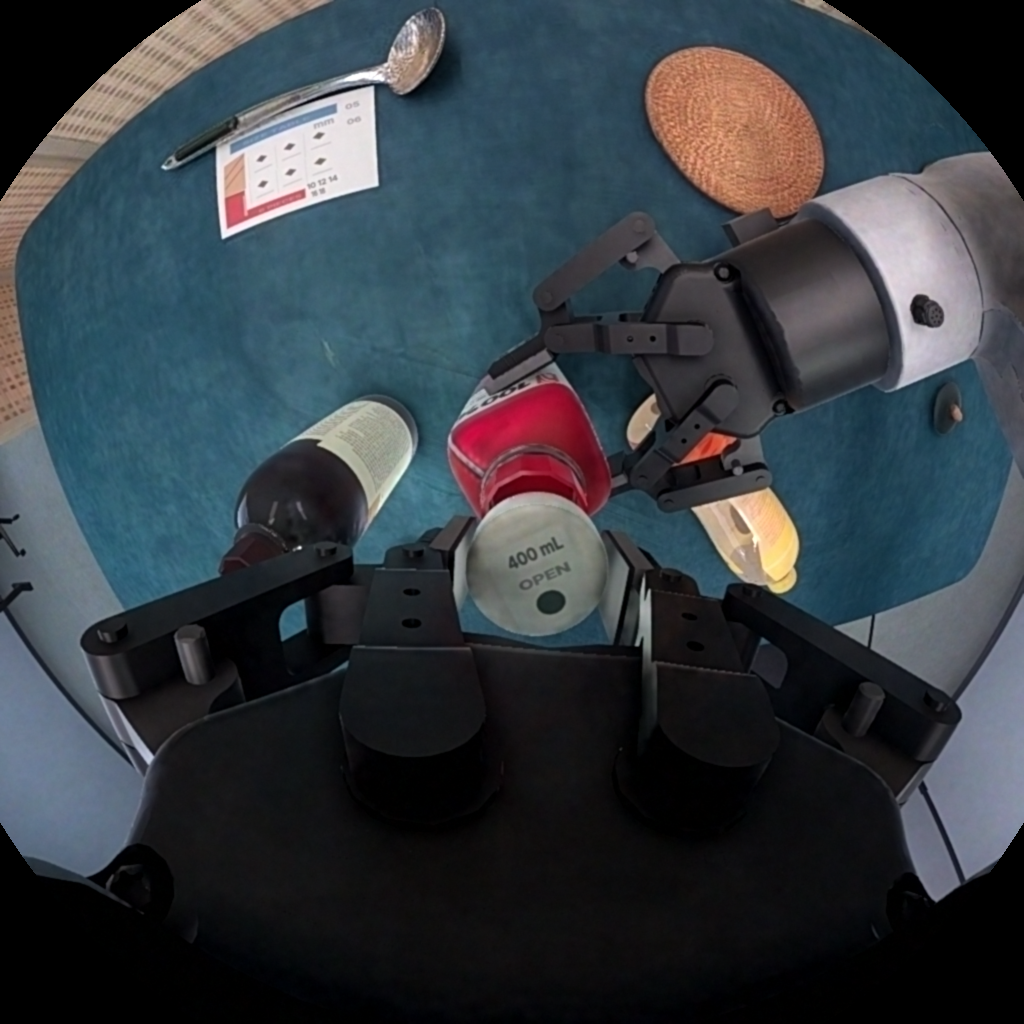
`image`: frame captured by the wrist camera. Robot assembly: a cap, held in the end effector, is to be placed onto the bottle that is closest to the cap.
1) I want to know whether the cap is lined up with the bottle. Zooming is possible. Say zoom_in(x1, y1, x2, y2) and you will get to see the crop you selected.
zoom_in(410, 400, 670, 660)
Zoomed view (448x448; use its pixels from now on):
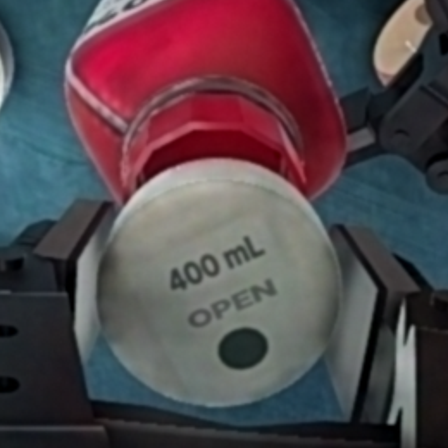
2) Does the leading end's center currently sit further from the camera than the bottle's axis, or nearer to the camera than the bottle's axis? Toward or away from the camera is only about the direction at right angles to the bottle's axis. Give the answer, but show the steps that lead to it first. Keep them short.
Leading end at (217, 266), bottle at (214, 207)
Gap along the axis ≈ 7.3 mm
Pushed straight on, it lands at (216, 245)
Its miss has a component of 38.4 px further from the camera
Scale that way ≈ 4.54 px/mm
Offset = 38.4 / 4.54 = 8.5 mm
Answer: Further
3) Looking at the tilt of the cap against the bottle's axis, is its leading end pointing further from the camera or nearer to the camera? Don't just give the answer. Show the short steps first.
If it were straight, the cap would be seen about 34° from end-on
It's seen about 19° from end-on
Its back end leans 34 - 19 = 15° nearer to the camera, so its leading end points further from the camera
Answer: Further
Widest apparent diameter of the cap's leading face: 219 px
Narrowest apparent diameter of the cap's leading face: 206 px
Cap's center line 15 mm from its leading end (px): (218, 295)
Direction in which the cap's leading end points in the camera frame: [0.05, -0.22, 0.97]
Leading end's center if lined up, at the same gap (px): (215, 227)
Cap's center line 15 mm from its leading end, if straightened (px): (220, 317)
